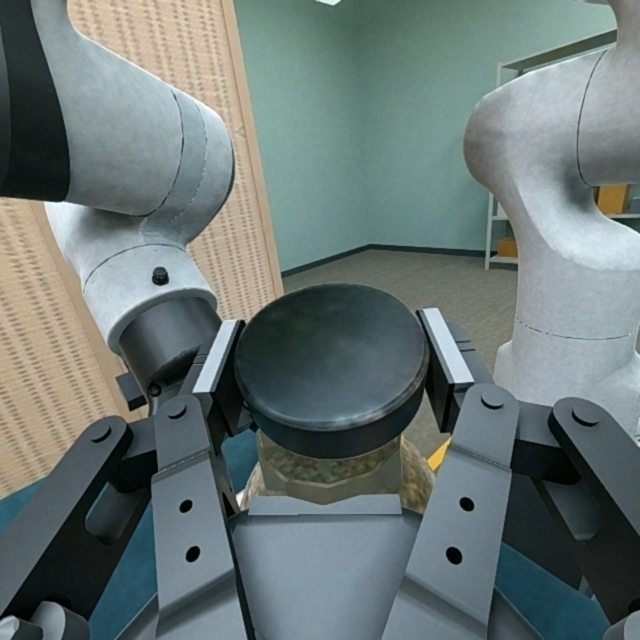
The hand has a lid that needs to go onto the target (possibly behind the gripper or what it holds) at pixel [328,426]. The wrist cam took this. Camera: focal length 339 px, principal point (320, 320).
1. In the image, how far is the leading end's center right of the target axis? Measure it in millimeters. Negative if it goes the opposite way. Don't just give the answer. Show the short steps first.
Leading end at (333, 376), target at (328, 426)
Gap along the axis ≈ 22.1 mm
Pushed straight on, it lands at (339, 423)
Its miss has a component of 11.7 px right
Scale that way ≈ 2.5 px/mm
Offset = 11.7 / 2.5 = 4.7 mm
=> 4.7

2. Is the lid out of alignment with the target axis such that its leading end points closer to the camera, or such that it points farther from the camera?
farther

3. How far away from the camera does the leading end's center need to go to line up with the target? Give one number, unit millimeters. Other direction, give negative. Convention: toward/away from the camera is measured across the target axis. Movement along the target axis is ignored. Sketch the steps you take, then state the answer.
Leading end at (333, 376), target at (328, 426)
Gap along the axis ≈ 22.1 mm
Pushed straight on, it lands at (339, 423)
Its miss has a component of 1.1 px farther from the camera
Scale that way ≈ 1.66 px/mm
Offset = 1.1 / 1.66 = 0.7 mm
=> -0.7

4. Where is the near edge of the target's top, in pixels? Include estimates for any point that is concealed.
(334, 487)

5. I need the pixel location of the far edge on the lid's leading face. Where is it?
(324, 318)

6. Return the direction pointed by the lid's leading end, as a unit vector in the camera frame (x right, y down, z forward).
[0.11, 0.73, 0.67]

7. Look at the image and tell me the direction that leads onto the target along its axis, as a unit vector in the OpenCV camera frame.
[0.12, 0.92, 0.38]

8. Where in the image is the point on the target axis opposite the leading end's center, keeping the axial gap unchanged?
(321, 379)
